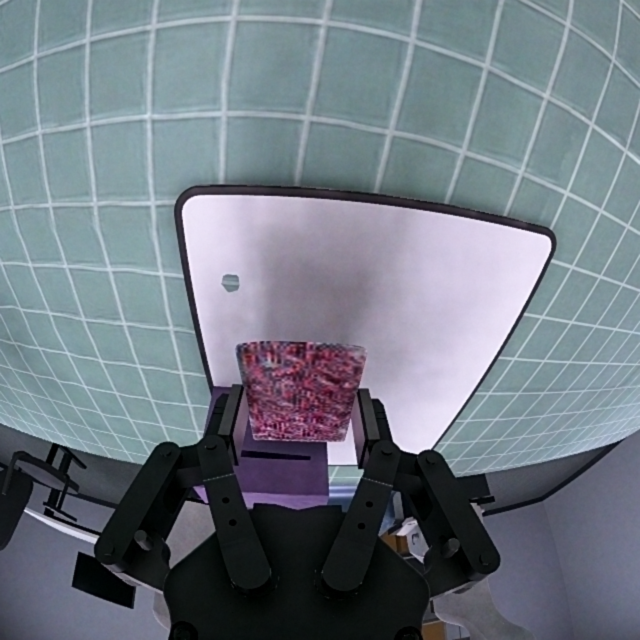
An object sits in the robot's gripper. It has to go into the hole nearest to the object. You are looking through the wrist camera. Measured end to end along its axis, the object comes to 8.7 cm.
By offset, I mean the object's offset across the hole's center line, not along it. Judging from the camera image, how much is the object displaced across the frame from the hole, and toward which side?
22.3 mm toward the right
